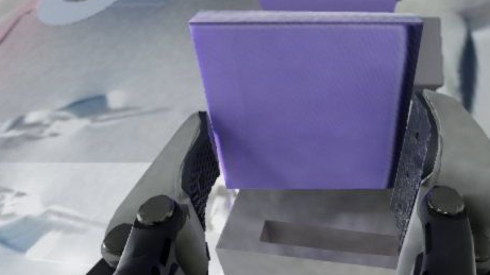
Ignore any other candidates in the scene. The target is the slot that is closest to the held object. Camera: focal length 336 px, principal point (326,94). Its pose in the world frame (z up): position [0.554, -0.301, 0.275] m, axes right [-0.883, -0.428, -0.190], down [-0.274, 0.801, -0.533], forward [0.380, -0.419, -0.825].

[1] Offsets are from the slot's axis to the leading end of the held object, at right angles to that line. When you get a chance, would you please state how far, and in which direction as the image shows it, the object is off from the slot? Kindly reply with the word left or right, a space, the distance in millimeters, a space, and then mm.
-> left 11 mm
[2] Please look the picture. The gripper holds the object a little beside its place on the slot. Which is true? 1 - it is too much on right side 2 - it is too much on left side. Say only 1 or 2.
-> 2
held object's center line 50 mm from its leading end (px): (309,90)
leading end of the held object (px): (311,181)
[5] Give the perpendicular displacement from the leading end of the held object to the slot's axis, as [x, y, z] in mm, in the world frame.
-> [-13.5, 0.9, 0.4]
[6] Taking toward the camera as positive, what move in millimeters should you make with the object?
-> 7 mm
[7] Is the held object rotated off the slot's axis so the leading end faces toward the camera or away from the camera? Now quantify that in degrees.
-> 0°
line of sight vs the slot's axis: 31°
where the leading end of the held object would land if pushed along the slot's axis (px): (313,225)
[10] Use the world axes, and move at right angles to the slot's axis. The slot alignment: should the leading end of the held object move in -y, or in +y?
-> +y
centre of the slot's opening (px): (336,238)
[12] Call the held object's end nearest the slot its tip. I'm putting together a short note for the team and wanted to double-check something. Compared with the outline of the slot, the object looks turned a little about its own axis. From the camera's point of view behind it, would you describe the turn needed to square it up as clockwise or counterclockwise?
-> Clockwise
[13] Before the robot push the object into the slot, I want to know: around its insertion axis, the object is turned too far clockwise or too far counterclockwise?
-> Too far counterclockwise
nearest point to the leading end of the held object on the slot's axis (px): (337,194)
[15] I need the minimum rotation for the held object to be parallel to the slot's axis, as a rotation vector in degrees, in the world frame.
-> [-1, 0, 0]
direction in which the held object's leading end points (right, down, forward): [-0.01, 0.81, 0.58]
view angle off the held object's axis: 40°
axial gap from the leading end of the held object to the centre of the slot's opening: 34 mm
